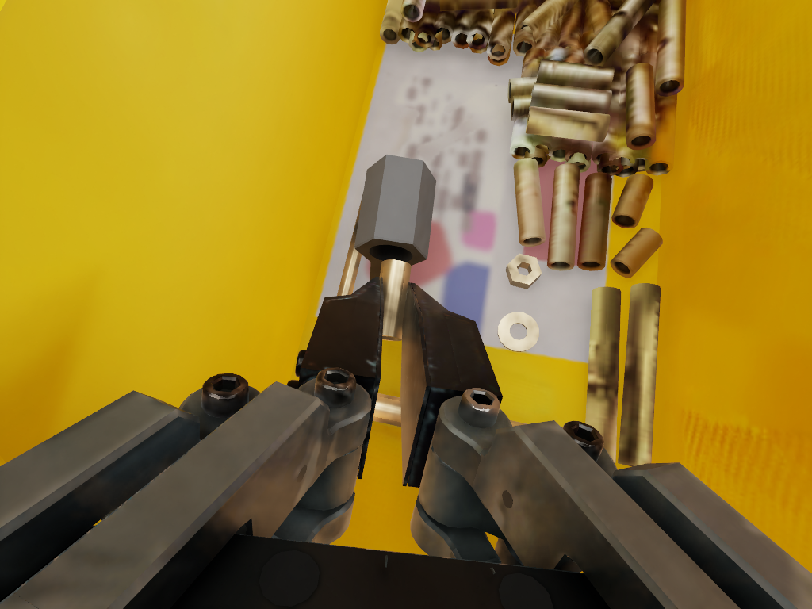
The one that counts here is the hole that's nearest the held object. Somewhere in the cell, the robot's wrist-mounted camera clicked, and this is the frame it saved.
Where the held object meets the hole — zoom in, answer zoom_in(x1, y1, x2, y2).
zoom_in(300, 210, 460, 370)
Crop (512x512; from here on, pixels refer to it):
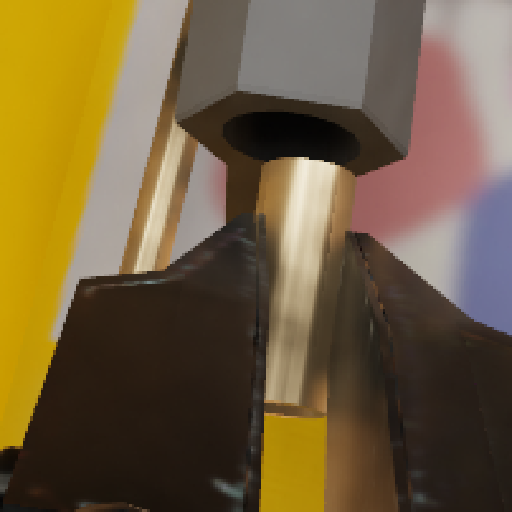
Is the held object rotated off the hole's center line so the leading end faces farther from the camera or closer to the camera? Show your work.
If it were straight, the held object would be seen about 69° from end-on
It's seen about 72° from end-on
Its rear end leans 72 - 69 = 3° farther from the camera, so its leading end points closer to the camera
=> Closer
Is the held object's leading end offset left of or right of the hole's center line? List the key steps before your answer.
Leading end at (309, 174), hole at (291, 140)
Gap along the axis ≈ 3.0 mm
Pushed straight in, it lands at (313, 143)
Its miss has a component of 21.9 px right
Scale that way ≈ 11.46 px/mm
Offset = 21.9 / 11.46 = 1.9 mm
=> Right
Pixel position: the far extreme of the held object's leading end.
(306, 188)
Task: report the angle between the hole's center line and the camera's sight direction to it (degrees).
67
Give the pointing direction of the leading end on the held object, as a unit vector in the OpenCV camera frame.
[0.12, -0.97, 0.23]
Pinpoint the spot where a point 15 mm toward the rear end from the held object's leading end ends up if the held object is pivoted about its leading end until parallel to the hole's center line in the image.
(287, 340)
